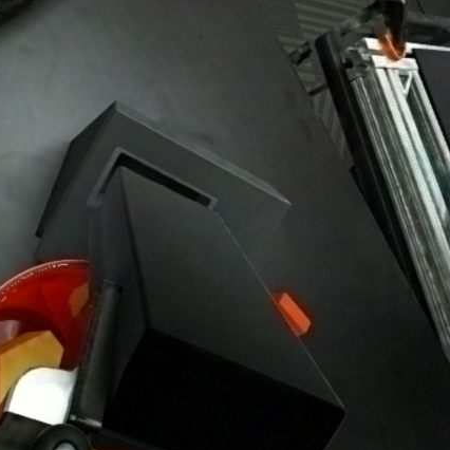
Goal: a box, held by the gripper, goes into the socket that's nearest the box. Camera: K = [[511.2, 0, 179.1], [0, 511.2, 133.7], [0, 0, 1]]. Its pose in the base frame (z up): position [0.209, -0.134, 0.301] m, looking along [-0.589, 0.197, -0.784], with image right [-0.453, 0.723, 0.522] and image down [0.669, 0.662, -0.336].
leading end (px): x=154, y=215
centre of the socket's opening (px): x=152, y=201
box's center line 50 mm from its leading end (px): x=169, y=265
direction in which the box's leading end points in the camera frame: [-0.15, -0.20, 0.97]
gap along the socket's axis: 24.7 mm
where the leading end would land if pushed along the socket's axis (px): x=151, y=200
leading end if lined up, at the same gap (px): x=156, y=217

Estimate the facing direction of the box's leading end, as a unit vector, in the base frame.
[-0.64, -0.06, -0.77]

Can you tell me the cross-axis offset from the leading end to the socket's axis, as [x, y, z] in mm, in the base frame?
[0.1, 1.0, -0.1]

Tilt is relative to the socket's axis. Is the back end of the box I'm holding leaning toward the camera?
No.

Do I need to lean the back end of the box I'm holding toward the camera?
Yes.

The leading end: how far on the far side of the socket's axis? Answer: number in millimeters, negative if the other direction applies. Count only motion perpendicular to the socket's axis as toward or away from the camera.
-0.9

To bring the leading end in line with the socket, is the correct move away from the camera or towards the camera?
away

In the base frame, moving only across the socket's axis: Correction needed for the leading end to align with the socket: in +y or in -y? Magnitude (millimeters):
+y, 1.0 mm

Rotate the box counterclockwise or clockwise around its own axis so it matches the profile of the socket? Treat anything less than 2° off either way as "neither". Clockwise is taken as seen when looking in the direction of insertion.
neither

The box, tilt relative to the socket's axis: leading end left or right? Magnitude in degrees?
left, 1.8°

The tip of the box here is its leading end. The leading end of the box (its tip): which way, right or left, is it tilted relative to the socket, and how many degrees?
Left, 1.8°

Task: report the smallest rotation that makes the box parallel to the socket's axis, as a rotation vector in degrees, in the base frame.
[2, 0, -2]
